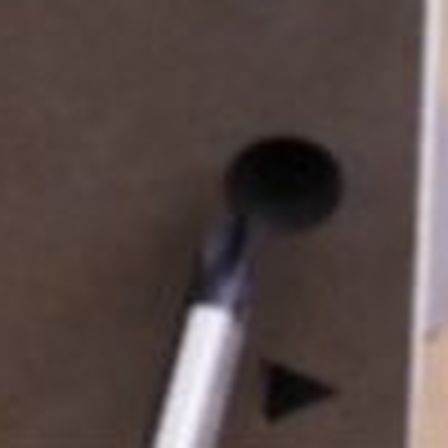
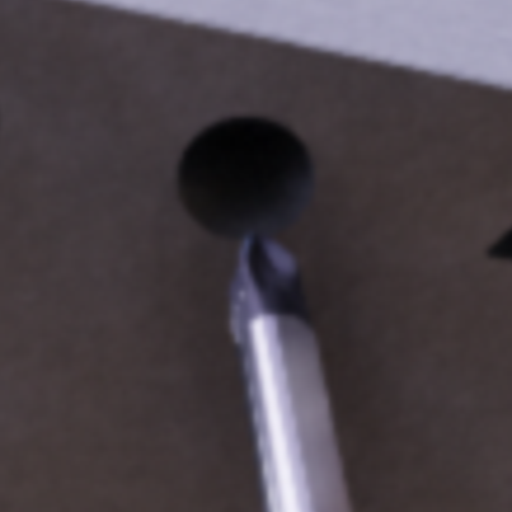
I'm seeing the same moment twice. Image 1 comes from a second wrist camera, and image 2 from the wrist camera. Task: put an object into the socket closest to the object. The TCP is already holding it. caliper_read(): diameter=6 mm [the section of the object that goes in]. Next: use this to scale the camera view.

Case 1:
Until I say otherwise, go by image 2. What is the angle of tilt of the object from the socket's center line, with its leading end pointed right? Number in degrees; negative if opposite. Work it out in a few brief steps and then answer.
Leading end at [256, 240]
20 mm back along its center line: [284, 395]
If it were straight, that would be at [271, 374]
The difference has a component of 11.0 px right
At about 13.68 px/mm, that's 11.0 / 13.68 = 0.8 mm
Its back end leans asin(0.8 / 20) = 2° that way, so its leading end points left
Answer: -2
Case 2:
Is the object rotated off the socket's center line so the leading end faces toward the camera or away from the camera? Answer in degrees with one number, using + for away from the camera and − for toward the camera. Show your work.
Leading end at [256, 240]
20 mm back along its center line: [284, 395]
If it were straight, that would be at [271, 374]
The difference has a component of 23.1 px away from the camera
At about 11.53 px/mm, that's 23.1 / 11.53 = 2.0 mm
Its back end leans asin(2.0 / 20) = 6° that way, so its leading end points toward the camera
Answer: -6
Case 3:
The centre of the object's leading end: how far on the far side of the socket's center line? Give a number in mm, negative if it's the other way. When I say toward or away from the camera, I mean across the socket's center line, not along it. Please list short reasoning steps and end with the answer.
Image 2: leading end at [256, 240], socket at [246, 179]
Image 1: leading end at [238, 220], socket at [282, 186]
Let g be the gap along the axis, d the offset away from image 2's camera, and s the offset to the right in image 2
s ≈ 0.3 mm
In image 2 it looks 4.9 mm out along the axis: 0.47 g + 0.88 d = 4.9
In image 1 it looks -3.5 mm across the axis (right is positive): -0.89 d + 0.45 s = -3.5
Solving: g = 2.8 mm, d = 4.1 mm
Answer: 4.1
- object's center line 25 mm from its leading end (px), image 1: [183, 423]
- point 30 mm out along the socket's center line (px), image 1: [246, 415]
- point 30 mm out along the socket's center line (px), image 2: [267, 381]
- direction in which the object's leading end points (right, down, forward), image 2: [-0.19, -0.66, 0.73]
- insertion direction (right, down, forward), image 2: [-0.15, -0.58, 0.80]
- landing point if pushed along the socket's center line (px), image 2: [254, 224]
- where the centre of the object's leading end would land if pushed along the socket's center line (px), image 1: [241, 202]
